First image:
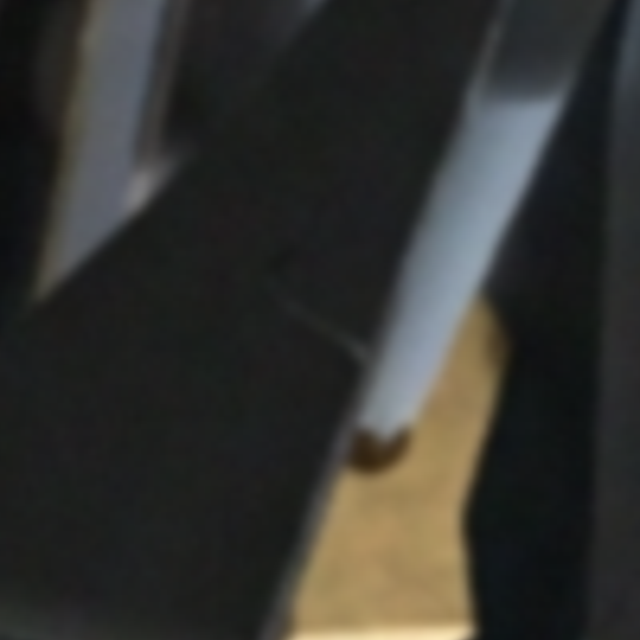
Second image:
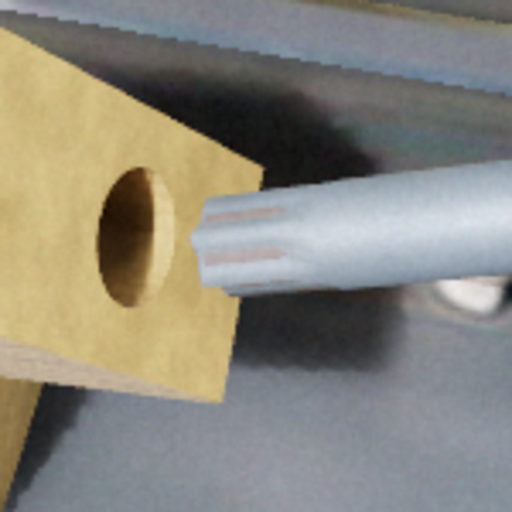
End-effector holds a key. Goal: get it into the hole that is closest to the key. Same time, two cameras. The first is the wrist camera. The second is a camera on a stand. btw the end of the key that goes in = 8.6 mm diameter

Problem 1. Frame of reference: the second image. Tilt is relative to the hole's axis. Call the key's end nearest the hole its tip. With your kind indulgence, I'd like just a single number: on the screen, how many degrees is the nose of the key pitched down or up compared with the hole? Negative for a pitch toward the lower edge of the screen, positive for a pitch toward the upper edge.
-9°
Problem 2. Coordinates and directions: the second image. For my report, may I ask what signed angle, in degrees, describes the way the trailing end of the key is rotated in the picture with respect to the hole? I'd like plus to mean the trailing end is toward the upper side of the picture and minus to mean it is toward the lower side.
+9°
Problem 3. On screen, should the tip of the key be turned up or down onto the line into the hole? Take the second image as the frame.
up
